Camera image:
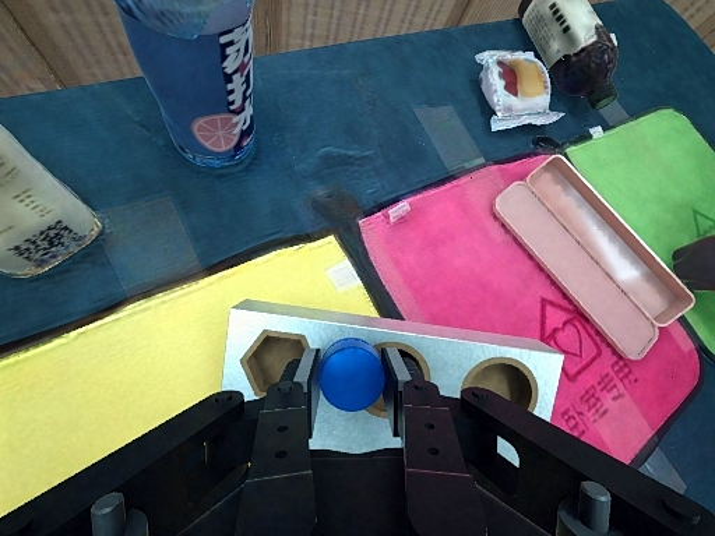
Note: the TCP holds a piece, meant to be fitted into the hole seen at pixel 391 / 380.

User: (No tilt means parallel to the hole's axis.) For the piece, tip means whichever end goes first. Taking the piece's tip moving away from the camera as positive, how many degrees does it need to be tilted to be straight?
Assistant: -4°
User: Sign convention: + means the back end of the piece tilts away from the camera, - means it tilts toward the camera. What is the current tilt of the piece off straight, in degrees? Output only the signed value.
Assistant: -4
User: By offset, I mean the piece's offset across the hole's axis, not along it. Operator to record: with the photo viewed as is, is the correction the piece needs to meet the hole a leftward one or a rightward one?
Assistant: Rightward
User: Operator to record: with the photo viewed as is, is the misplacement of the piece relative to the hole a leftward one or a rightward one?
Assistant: Leftward
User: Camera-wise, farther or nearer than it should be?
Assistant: Nearer
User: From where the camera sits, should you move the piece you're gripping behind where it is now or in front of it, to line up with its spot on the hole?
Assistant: Behind
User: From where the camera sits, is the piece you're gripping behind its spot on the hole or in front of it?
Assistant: In front
